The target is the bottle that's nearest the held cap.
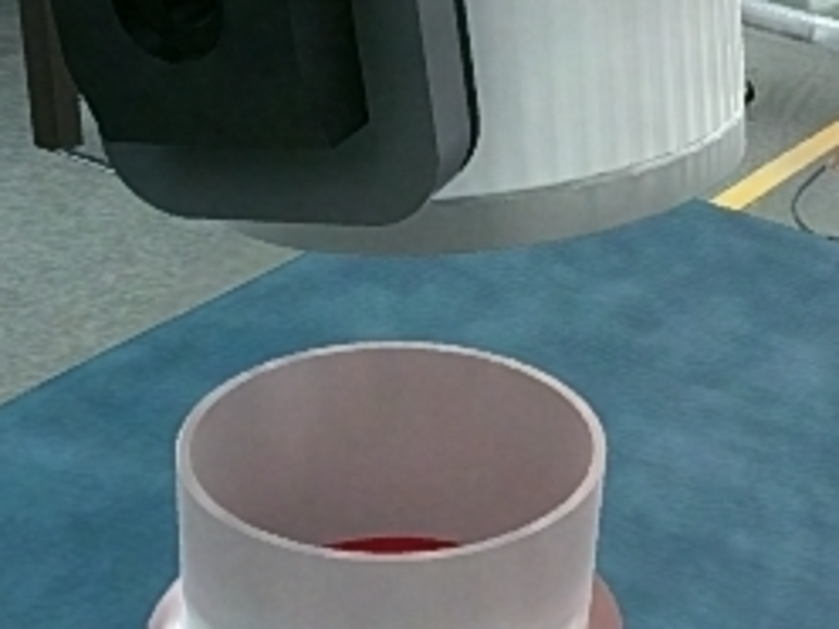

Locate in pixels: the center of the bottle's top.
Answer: [397, 437]

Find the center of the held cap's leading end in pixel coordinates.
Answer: [480, 162]

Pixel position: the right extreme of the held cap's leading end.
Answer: [743, 137]

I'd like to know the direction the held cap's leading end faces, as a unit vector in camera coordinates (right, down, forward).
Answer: [0.05, 0.89, 0.45]

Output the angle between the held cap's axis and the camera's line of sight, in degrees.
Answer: 73

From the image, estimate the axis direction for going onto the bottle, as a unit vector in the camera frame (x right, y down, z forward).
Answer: [-0.12, 0.86, 0.50]

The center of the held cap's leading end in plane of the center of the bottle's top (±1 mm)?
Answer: no

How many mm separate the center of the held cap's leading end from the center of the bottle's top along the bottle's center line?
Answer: 23.7 mm

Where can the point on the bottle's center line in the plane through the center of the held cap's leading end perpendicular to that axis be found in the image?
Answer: [400, 170]

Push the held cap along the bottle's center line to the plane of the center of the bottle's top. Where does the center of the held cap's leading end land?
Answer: [470, 423]

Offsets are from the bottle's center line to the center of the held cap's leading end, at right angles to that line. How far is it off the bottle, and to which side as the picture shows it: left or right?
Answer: 6.0 mm to the right

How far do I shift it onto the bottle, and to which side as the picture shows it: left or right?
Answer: 6.0 mm to the left

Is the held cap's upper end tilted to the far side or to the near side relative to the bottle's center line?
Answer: far side

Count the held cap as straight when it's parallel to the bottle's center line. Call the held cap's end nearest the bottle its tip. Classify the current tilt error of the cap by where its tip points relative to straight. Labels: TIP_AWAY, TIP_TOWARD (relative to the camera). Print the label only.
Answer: TIP_TOWARD

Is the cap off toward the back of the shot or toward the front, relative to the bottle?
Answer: Toward the back
